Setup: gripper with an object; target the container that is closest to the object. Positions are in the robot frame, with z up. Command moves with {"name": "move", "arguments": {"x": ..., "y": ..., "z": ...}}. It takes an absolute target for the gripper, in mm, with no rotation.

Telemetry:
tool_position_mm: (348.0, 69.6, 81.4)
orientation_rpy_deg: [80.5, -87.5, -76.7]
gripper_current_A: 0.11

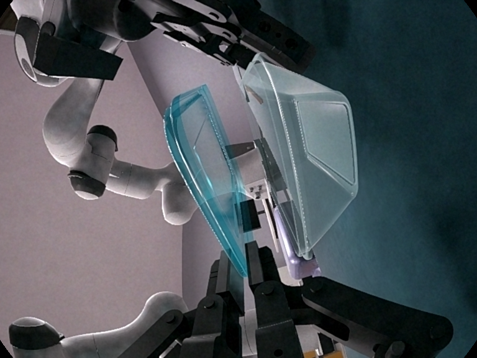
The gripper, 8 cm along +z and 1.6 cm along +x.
{"name": "move", "arguments": {"x": 364.0, "y": 69.6, "z": 161.4}}
